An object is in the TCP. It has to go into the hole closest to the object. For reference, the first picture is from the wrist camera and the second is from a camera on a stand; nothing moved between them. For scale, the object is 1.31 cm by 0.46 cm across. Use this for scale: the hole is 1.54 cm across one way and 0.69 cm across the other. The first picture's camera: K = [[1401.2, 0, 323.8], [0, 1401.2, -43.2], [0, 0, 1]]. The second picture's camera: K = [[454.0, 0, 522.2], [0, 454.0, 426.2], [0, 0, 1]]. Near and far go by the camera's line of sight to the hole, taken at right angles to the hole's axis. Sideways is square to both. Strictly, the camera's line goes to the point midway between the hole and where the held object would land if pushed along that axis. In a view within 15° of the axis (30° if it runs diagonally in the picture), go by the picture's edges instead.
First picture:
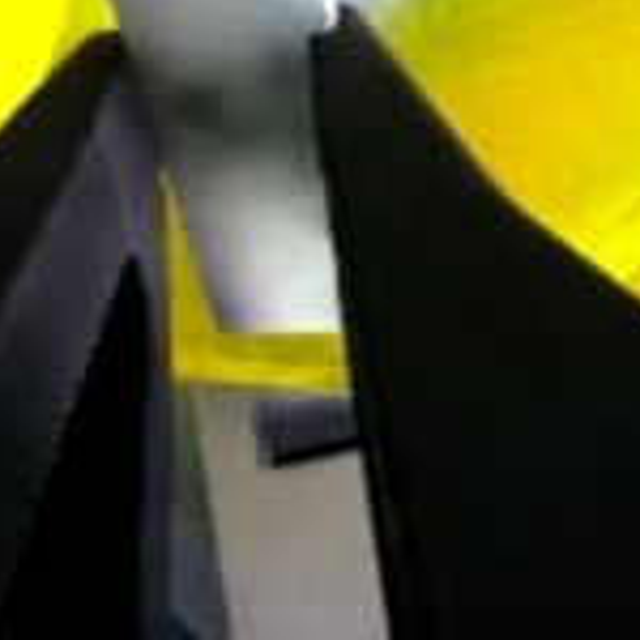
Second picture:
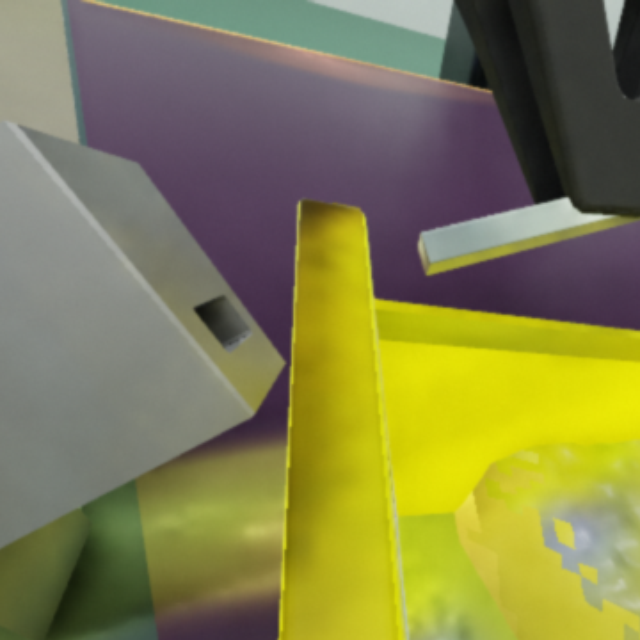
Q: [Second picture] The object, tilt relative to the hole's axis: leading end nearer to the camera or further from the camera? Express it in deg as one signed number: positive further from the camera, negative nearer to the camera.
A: -1
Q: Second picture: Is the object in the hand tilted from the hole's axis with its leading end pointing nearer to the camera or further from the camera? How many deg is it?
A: nearer, 1°
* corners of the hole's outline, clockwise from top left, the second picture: (191, 308), (224, 294), (253, 333), (229, 354)
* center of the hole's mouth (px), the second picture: (226, 322)
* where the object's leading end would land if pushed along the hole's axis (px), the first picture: (312, 382)
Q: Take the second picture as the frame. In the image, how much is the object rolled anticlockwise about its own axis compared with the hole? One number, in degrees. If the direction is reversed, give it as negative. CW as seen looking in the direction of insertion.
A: -12
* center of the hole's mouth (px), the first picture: (328, 420)
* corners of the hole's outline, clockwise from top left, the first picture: (248, 403), (394, 371), (409, 439), (260, 472)
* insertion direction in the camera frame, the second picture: [-0.87, 0.49, -0.10]
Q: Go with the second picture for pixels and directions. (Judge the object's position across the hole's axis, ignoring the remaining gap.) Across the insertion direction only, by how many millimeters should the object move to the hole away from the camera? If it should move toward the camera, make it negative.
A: -1.1 mm
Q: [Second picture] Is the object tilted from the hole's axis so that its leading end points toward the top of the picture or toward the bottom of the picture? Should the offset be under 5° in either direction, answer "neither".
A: up
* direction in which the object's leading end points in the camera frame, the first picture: [0.08, 0.64, 0.77]
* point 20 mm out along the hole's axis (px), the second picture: (349, 261)
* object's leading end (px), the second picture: (423, 256)
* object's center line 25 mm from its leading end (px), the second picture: (566, 220)
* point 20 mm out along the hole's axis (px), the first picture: (319, 379)
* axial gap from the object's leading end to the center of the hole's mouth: 30.5 mm
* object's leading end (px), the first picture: (294, 307)
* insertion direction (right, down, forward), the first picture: [0.04, 0.47, 0.88]
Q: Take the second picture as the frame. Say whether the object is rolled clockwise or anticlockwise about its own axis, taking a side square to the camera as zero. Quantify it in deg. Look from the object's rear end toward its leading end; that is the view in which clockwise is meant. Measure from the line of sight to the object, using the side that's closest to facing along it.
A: clockwise, 9°
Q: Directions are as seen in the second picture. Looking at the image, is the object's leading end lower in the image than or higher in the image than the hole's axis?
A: lower
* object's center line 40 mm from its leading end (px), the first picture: (233, 21)
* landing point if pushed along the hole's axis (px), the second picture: (246, 345)
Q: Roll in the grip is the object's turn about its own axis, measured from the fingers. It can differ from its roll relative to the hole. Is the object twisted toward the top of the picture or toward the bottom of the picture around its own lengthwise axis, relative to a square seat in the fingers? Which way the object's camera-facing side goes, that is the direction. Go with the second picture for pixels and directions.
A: up
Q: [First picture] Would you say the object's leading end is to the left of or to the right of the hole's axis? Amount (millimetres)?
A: left, 1.7 mm
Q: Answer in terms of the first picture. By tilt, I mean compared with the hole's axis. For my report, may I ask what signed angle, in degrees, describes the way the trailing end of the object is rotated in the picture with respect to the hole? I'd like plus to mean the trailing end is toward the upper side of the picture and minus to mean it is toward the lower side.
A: +11°
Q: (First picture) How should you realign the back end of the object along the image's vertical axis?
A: Tilt it down
